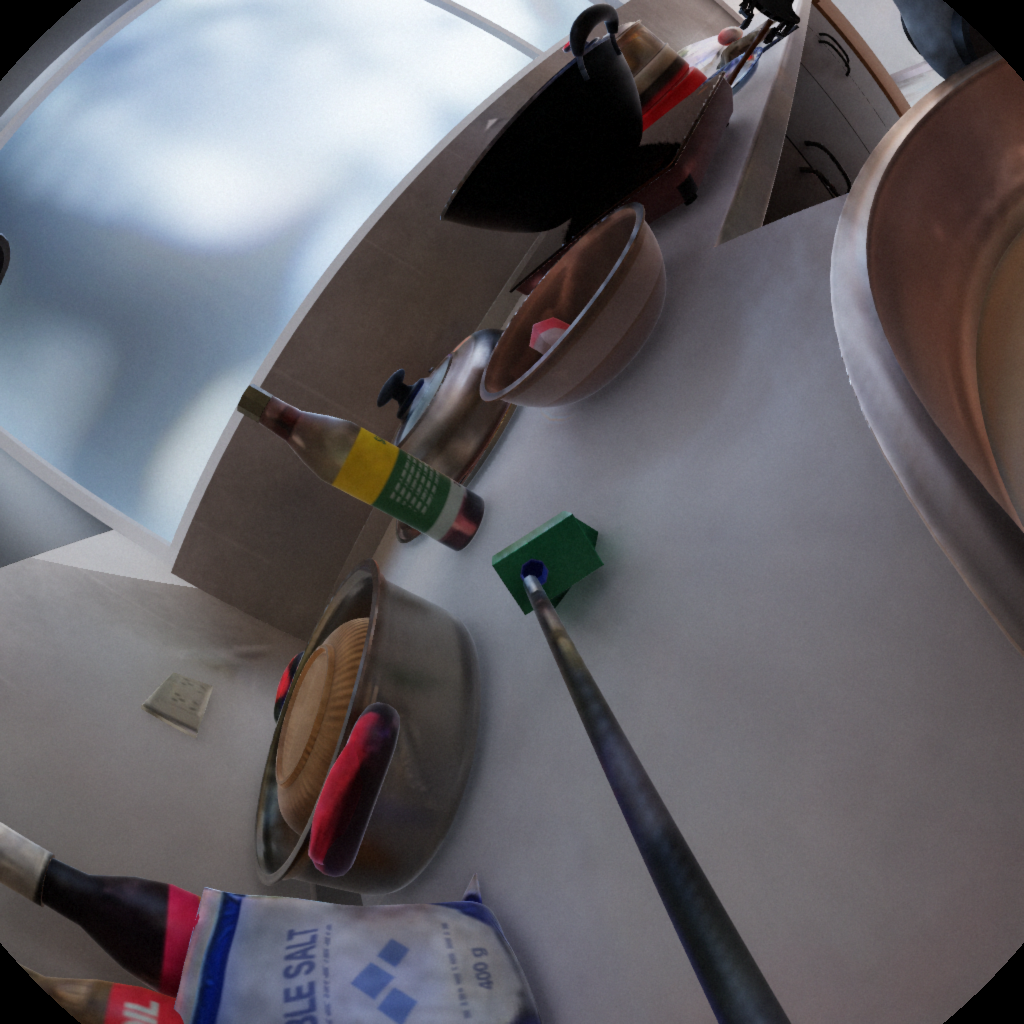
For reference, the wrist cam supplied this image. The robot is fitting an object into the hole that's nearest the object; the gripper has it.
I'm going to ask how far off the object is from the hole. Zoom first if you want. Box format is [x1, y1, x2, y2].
[490, 540, 590, 640]
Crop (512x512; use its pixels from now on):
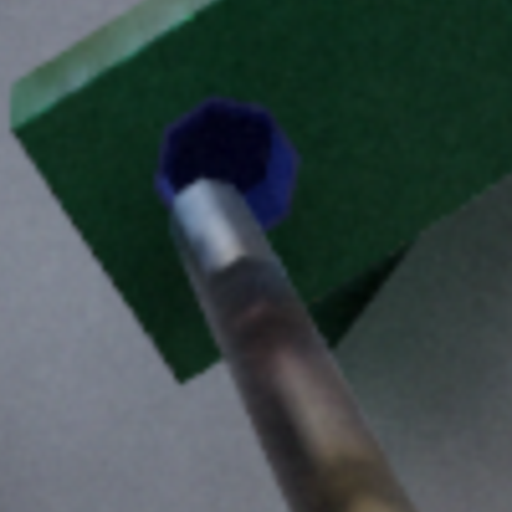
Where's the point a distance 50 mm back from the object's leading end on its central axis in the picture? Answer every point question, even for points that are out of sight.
x=288, y=381
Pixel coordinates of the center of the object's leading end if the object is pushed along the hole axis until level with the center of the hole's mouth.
x=204, y=206
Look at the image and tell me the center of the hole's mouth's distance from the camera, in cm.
22.2 cm
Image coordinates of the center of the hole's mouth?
x=227, y=172
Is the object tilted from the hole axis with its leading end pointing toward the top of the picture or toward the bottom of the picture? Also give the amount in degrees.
up, 1.1°
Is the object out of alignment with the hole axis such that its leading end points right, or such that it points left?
left
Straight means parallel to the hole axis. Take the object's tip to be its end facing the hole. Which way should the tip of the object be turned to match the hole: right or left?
Right
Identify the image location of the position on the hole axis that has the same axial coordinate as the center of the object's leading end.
x=233, y=186
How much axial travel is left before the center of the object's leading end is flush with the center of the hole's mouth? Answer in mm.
Unclear from nearly end-on: roughly 0 to 14 mm. A side view would settle it.
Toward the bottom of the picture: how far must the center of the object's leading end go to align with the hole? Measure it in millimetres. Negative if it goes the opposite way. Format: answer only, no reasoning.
-3.2
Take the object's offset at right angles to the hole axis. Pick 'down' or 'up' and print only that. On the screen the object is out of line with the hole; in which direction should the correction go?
up
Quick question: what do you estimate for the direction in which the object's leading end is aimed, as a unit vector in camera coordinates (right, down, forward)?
[-0.07, -0.08, 0.99]
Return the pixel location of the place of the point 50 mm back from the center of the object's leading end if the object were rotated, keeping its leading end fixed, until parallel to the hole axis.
x=267, y=369
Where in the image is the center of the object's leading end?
x=210, y=221
